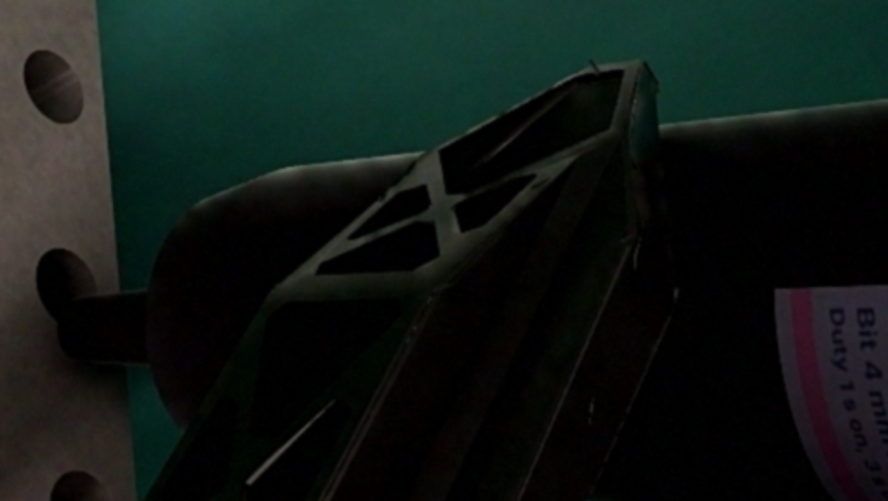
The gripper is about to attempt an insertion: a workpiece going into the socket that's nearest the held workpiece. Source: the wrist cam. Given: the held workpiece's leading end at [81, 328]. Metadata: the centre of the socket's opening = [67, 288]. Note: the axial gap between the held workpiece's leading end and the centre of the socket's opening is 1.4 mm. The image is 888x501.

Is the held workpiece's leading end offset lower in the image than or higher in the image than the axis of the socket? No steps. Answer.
Lower
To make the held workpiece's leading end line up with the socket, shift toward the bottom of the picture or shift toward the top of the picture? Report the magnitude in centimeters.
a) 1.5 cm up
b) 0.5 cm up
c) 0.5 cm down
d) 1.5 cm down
b
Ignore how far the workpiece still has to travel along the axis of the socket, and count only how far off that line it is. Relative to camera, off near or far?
Near
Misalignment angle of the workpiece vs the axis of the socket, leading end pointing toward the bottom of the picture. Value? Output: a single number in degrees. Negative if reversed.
-14
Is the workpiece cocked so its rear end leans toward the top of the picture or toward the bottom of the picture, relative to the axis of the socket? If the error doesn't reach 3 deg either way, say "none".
Down
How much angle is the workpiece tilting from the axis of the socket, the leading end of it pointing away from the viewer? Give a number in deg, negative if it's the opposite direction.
8
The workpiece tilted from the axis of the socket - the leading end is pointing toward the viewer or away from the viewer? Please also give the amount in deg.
Away, 8 deg
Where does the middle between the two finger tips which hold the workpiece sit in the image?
[714, 229]
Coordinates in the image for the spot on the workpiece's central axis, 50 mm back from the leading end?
[407, 322]
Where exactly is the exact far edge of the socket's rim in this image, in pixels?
[93, 277]
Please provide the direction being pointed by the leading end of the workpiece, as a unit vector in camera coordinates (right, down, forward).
[-0.68, 0.09, 0.73]
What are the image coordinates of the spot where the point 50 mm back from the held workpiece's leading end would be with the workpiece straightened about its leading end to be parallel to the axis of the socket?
[402, 188]
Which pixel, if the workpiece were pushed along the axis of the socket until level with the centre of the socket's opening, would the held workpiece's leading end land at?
[73, 332]
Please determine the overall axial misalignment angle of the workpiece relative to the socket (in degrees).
16 deg
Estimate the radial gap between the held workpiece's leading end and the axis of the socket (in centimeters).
0.6 cm
